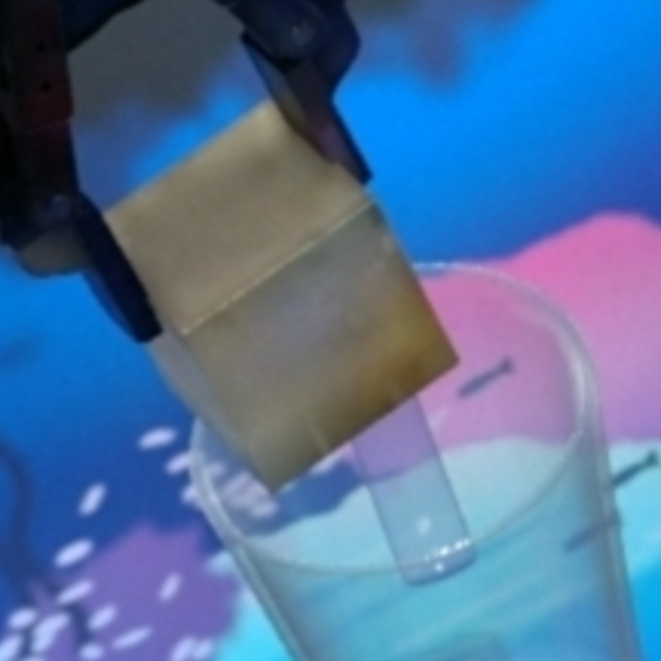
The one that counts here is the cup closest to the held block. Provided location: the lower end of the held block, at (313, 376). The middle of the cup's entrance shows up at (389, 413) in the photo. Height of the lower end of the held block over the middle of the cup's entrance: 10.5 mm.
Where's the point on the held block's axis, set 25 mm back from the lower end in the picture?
(270, 296)

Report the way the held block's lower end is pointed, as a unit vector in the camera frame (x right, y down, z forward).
[0.40, 0.67, 0.62]

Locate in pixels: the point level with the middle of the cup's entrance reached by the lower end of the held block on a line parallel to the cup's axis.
(325, 408)

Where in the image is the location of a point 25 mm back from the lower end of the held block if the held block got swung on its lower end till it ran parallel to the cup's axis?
(284, 298)

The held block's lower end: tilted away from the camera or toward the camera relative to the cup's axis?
Toward

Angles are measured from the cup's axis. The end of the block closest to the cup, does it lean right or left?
It leans right.

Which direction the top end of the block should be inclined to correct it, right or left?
It should be inclined to the right.

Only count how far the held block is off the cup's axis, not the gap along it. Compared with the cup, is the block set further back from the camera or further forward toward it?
Further back

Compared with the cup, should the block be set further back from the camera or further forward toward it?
Further forward

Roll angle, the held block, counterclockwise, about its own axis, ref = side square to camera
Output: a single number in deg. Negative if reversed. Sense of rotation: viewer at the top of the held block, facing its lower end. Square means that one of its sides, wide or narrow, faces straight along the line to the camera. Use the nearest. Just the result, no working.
11
